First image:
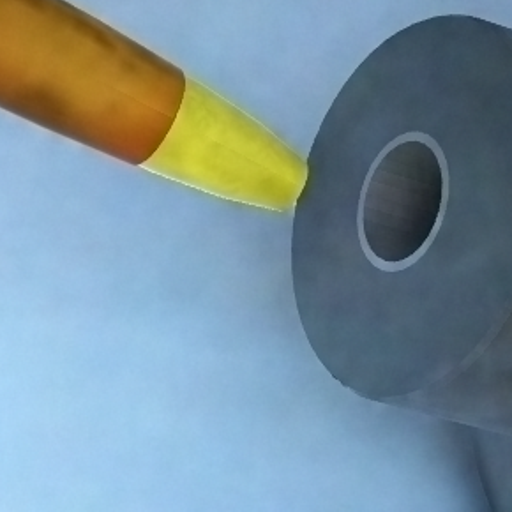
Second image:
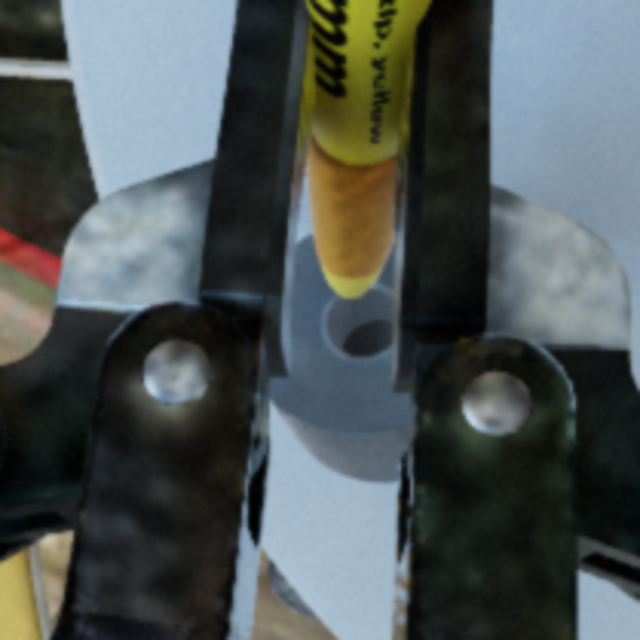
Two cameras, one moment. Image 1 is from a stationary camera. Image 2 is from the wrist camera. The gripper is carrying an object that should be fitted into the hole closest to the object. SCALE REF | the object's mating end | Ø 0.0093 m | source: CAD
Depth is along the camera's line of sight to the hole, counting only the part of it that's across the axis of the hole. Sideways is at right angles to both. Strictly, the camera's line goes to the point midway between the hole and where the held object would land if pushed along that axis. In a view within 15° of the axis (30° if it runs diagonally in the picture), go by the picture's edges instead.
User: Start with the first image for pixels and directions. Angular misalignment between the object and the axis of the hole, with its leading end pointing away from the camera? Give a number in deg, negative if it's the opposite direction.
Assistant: -7

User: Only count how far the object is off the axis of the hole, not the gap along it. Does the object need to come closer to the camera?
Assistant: Yes.

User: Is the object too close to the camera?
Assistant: No.

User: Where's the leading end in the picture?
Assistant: [296, 187]

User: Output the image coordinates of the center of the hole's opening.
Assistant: [401, 200]

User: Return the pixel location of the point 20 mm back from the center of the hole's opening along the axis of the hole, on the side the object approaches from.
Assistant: [212, 144]

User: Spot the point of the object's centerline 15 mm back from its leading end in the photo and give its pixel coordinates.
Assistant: [155, 117]

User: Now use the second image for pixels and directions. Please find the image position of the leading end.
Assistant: [350, 283]

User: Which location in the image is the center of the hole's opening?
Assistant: [364, 321]

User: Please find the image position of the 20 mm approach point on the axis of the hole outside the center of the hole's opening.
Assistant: [340, 265]

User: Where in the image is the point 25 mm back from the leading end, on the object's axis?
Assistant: [354, 214]

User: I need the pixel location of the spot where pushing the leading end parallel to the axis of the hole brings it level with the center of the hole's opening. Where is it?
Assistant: [362, 311]

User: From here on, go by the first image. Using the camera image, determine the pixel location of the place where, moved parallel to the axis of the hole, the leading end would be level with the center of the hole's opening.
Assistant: [392, 216]
